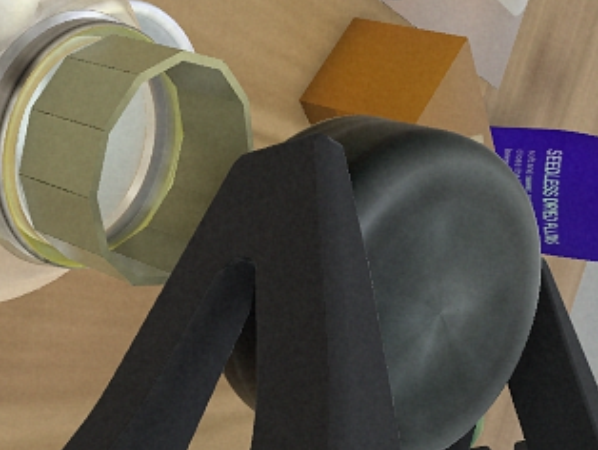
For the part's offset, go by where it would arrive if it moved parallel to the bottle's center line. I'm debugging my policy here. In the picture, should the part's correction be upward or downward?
Upward
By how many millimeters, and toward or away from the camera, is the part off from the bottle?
1.0 mm toward the camera.
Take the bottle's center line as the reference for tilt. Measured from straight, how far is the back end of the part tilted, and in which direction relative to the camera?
18°, toward the camera
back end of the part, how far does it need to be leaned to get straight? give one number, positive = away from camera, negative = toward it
+18°
